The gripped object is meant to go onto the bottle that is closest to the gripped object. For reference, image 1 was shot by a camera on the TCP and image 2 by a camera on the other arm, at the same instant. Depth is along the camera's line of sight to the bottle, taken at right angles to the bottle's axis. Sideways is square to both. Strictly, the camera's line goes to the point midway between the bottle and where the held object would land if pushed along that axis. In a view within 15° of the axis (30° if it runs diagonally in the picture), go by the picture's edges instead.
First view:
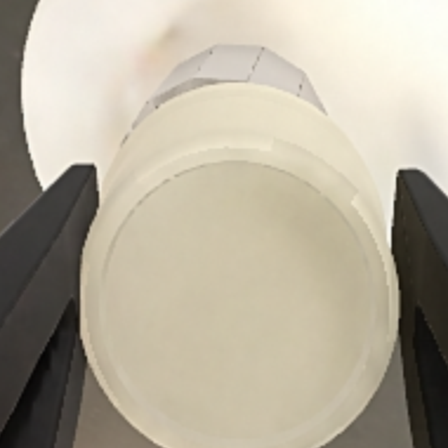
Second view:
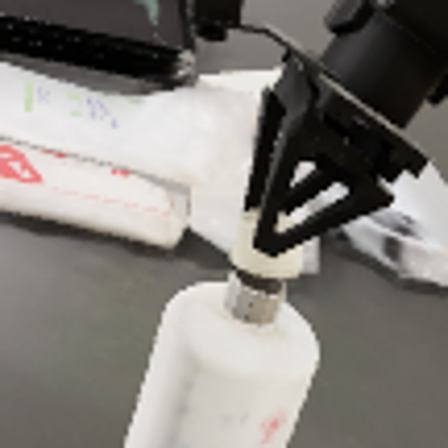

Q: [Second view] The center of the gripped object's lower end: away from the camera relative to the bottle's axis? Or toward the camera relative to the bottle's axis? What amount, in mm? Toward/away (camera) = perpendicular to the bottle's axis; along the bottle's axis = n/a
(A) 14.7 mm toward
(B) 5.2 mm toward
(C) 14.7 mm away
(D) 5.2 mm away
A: D

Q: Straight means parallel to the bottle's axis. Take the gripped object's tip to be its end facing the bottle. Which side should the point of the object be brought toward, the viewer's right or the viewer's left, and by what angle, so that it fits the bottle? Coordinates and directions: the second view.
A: The viewer's left, 8°

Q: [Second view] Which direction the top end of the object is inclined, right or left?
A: It is inclined to the left.

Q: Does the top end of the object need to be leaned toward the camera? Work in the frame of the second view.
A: Yes

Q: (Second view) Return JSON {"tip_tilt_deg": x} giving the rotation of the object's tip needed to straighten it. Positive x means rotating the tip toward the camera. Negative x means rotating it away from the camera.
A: {"tip_tilt_deg": -6}
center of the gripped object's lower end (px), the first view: [240, 223]
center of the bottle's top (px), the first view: [218, 180]
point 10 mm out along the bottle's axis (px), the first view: [205, 209]
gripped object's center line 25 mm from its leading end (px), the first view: [236, 302]
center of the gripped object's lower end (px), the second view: [265, 264]
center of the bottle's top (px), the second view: [258, 279]
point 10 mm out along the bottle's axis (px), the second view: [263, 265]
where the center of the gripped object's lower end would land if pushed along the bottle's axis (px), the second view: [261, 276]
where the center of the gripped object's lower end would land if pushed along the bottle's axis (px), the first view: [248, 197]

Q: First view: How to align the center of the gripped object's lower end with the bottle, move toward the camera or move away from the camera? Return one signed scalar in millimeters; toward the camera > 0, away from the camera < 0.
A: 0.5
